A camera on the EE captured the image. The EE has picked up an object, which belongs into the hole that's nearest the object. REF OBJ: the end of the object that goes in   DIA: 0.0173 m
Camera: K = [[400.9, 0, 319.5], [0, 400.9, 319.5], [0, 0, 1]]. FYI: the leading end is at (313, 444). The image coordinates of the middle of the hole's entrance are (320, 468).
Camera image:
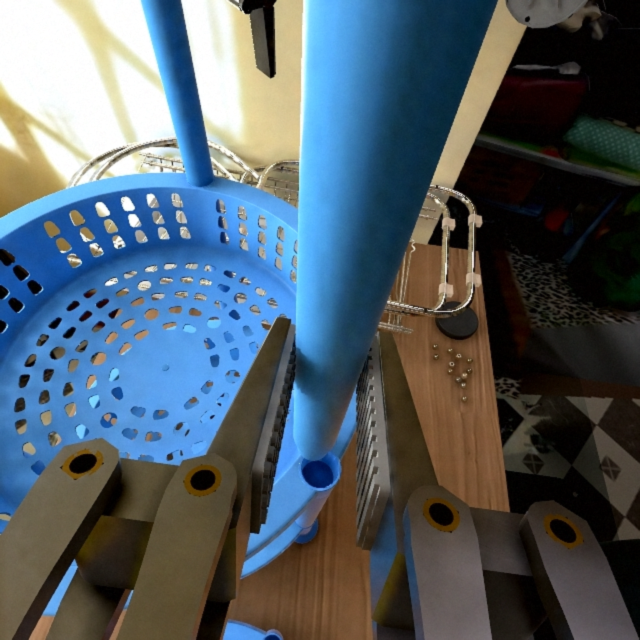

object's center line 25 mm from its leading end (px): (315, 430)
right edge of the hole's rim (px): (338, 468)
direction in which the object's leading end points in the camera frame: [-0.06, 0.53, 0.85]
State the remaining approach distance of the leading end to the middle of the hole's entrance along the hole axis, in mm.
Can't tell exactly when looking along the axis: probably 0 to 18 mm. A look from the side would help.
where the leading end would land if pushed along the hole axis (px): (312, 447)
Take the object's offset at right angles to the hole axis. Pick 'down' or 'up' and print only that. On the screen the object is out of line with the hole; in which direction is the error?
up
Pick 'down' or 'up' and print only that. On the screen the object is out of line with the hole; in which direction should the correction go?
down
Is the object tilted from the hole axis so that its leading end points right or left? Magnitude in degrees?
0°
